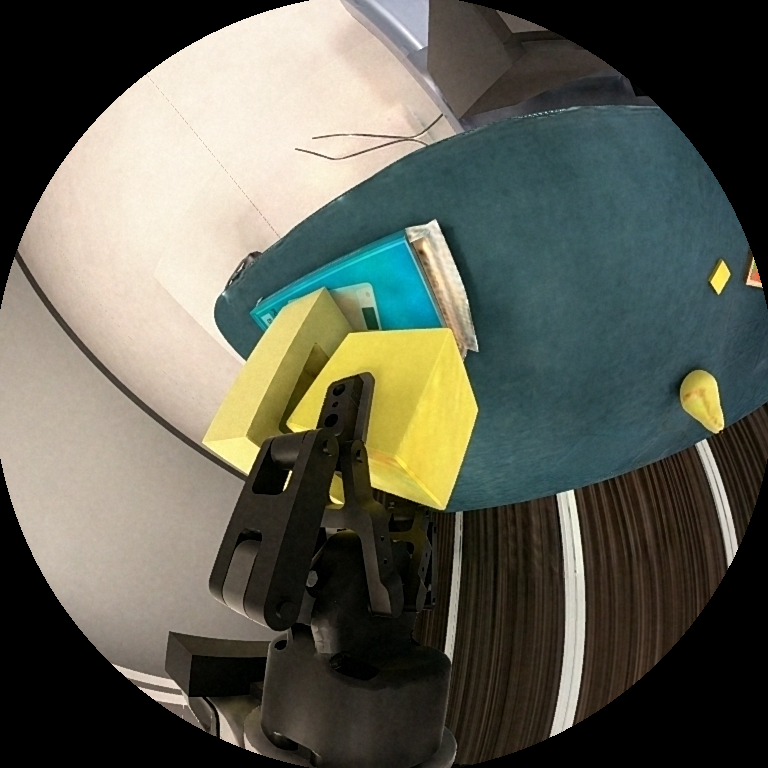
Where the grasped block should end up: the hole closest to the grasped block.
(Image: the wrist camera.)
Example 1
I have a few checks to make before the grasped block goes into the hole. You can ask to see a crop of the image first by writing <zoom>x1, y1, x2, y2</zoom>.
<zoom>250, 300, 520, 570</zoom>
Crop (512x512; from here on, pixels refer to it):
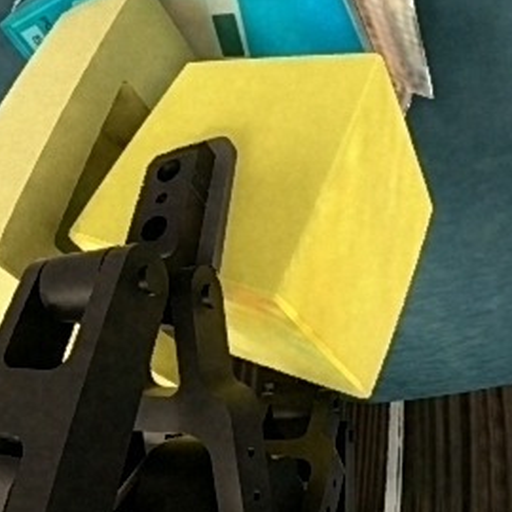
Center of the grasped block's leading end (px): [188, 208]
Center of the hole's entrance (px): [154, 215]
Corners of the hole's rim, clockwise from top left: [124, 76], [218, 197], [188, 350], [52, 244]
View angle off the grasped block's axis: 47°
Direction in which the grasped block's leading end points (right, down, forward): [-0.80, -0.06, 0.59]
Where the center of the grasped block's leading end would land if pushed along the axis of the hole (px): [154, 215]
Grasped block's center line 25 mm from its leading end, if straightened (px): [253, 196]
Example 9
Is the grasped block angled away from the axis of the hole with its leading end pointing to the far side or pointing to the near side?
Far side
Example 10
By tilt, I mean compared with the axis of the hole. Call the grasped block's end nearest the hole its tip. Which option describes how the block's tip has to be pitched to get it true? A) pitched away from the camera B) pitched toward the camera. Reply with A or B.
B
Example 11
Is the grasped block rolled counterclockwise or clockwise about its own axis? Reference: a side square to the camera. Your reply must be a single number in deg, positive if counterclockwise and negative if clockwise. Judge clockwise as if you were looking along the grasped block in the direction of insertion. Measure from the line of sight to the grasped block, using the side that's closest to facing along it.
-29
